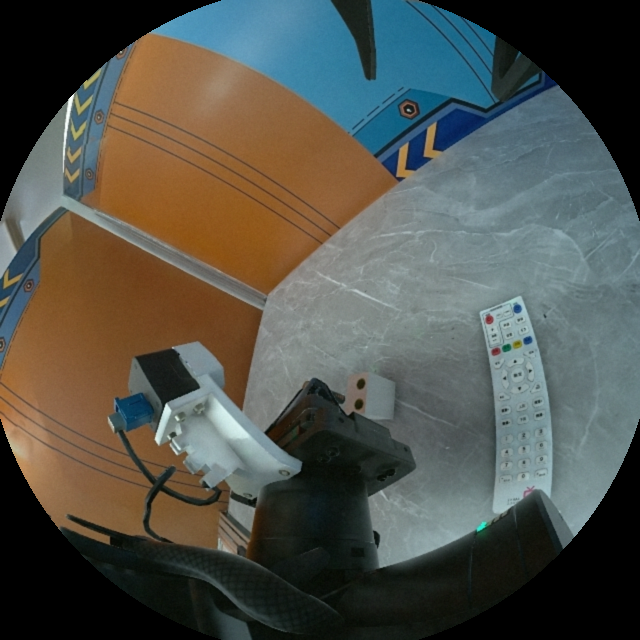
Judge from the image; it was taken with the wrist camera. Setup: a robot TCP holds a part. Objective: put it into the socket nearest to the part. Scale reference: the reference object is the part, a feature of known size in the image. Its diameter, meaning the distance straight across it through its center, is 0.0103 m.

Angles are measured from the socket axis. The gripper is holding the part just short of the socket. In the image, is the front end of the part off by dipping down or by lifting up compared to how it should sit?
down
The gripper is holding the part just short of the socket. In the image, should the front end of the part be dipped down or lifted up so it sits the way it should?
up
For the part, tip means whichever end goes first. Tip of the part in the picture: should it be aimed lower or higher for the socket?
higher
